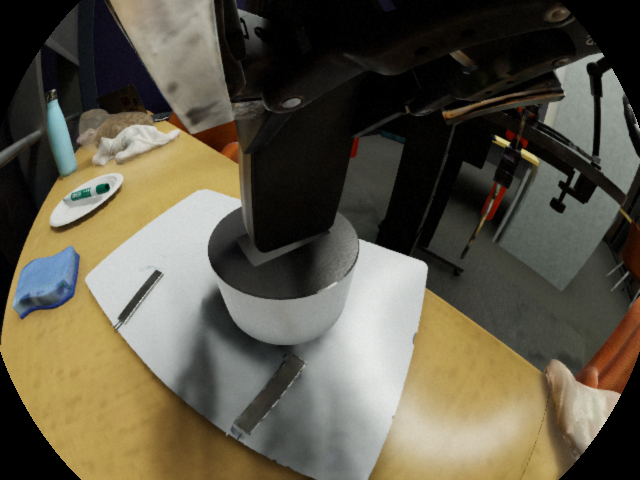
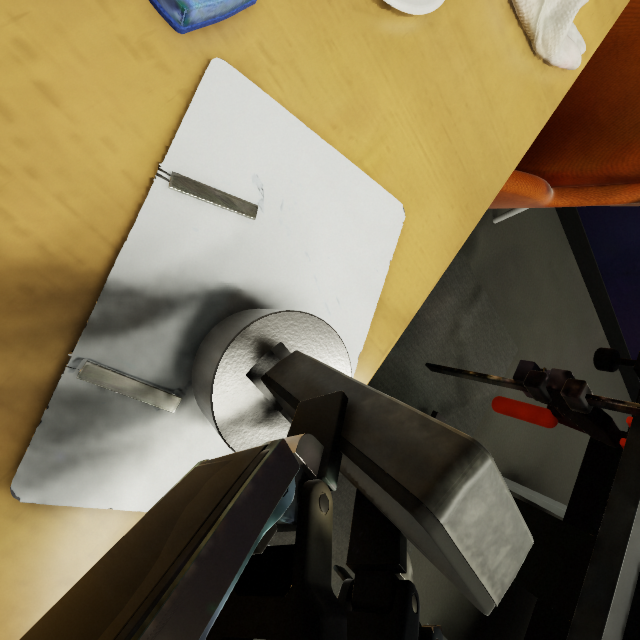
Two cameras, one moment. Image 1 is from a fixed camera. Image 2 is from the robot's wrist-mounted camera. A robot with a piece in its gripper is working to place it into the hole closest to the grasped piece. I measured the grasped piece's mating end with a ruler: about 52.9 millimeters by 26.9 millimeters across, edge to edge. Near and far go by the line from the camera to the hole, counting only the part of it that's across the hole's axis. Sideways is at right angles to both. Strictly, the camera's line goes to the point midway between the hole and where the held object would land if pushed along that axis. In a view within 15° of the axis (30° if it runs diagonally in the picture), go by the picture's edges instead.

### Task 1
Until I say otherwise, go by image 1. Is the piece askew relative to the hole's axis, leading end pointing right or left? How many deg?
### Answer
Left, 3.4 deg
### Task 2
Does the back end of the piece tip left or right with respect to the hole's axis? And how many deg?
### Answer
Right, 3.4 deg
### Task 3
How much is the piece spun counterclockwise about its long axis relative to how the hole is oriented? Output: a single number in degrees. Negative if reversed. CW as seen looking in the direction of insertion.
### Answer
-4.1
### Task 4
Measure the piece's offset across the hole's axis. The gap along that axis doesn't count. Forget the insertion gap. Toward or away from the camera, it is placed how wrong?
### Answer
Too far away from the camera
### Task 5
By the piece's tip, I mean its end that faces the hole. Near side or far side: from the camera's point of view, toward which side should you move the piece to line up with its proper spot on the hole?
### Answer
Near side
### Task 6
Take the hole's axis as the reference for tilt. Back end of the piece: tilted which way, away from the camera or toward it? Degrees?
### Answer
Toward the camera, 4.3°
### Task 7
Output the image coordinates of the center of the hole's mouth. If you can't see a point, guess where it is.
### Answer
(283, 235)
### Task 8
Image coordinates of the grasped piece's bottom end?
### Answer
(288, 228)
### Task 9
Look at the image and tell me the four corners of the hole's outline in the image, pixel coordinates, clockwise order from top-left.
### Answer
(233, 238), (305, 211), (331, 232), (254, 267)
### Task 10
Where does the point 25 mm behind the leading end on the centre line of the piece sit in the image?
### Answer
(290, 195)
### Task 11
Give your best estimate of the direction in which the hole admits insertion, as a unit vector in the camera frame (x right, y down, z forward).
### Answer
[-0.08, 0.76, 0.65]
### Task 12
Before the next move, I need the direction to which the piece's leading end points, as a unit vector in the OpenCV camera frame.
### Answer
[-0.14, 0.71, 0.69]
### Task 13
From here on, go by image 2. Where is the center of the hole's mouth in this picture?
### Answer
(290, 387)
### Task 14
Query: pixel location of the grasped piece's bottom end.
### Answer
(297, 391)
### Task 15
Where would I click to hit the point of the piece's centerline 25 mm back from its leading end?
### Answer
(316, 405)
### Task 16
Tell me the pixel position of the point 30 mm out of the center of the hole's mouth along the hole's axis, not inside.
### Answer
(315, 400)
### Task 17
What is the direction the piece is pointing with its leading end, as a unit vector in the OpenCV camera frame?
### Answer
[-0.46, -0.12, 0.88]
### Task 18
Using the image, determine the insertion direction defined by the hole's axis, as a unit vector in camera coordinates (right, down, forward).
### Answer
[-0.52, -0.04, 0.85]
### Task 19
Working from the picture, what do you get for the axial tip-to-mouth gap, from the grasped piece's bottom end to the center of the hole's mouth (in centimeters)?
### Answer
0.20 cm
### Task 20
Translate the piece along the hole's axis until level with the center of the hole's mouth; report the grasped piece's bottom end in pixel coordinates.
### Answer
(296, 391)
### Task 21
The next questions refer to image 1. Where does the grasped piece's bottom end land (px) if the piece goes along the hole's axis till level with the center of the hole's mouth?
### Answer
(288, 231)
